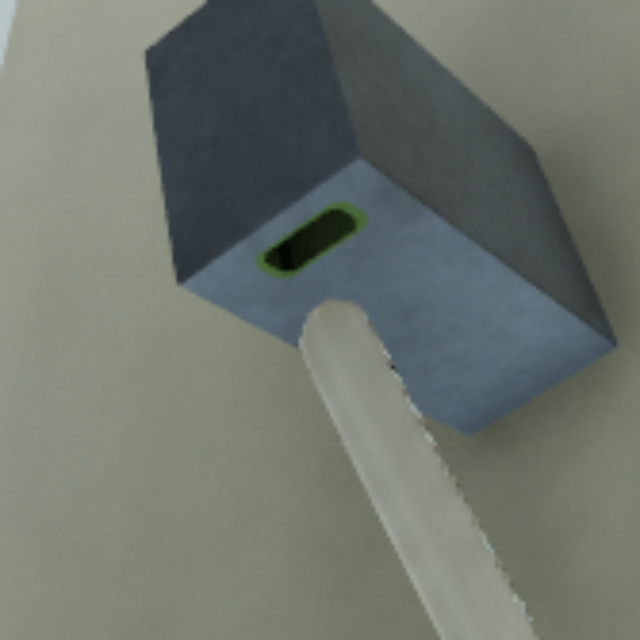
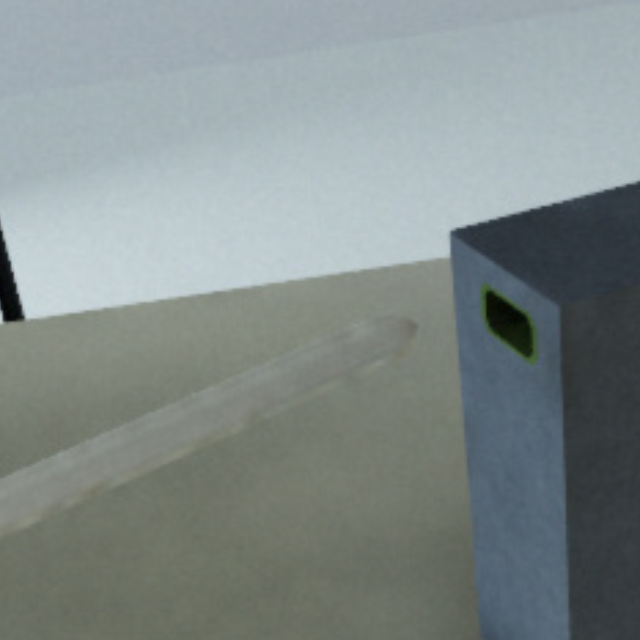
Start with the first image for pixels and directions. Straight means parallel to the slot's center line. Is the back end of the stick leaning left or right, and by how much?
Right, 9°

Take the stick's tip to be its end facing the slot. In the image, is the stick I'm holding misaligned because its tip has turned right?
No

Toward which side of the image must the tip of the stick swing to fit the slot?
Right

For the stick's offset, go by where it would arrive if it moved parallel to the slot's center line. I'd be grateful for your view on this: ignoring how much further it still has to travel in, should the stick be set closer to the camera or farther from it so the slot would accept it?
farther

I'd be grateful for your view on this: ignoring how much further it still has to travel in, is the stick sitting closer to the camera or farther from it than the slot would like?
closer

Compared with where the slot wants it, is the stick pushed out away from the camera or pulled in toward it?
Pulled in

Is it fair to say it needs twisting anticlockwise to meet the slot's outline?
Yes

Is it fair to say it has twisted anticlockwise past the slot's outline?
No
